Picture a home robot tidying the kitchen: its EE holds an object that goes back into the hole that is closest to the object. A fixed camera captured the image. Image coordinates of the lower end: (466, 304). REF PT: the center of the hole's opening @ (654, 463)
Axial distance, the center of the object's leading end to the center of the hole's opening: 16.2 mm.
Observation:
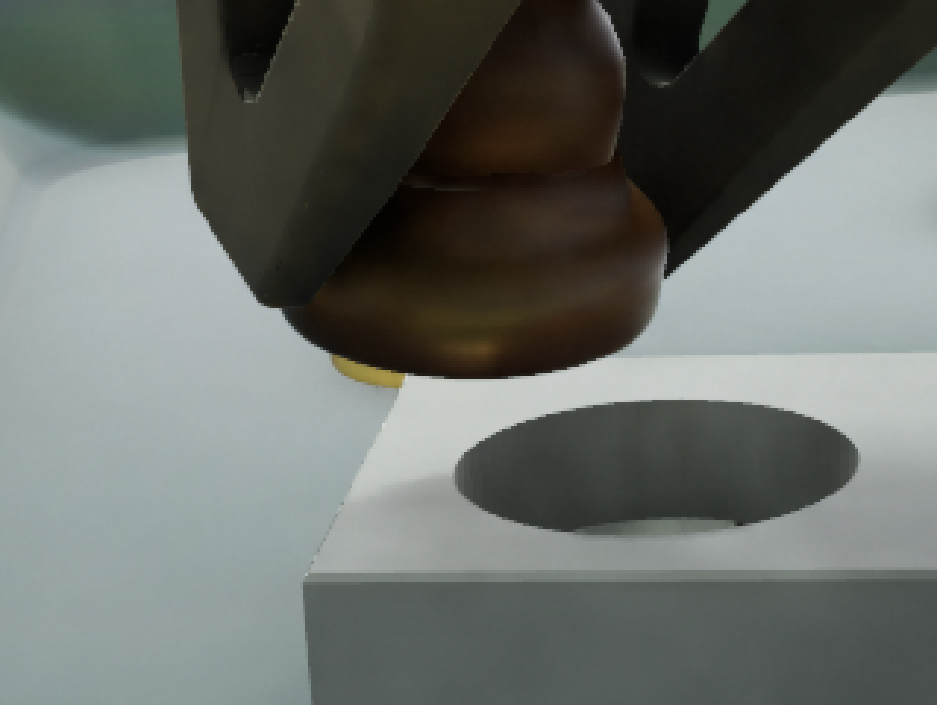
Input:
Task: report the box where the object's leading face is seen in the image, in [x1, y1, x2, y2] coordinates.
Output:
[275, 232, 657, 384]
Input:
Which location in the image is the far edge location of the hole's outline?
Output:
(646, 400)
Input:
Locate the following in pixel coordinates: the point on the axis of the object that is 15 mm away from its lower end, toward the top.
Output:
(471, 110)
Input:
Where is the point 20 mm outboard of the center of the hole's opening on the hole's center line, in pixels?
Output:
(643, 213)
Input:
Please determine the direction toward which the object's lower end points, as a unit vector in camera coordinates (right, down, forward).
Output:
[0.00, 0.90, 0.44]
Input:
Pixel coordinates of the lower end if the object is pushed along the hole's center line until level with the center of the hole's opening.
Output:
(480, 511)
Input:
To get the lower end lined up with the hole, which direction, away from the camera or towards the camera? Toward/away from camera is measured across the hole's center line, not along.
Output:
Away
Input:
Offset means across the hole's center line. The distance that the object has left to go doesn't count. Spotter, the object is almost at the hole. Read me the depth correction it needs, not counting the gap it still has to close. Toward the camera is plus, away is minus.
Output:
-8.5 mm
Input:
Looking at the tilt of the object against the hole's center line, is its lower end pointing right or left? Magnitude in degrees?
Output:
Left, 5.0°
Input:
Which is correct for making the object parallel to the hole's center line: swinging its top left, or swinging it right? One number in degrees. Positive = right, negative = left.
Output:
-5.0
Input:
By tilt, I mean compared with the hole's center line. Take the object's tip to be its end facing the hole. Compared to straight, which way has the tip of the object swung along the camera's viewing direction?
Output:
Away from the camera
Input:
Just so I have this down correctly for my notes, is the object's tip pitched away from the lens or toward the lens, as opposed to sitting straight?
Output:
Away
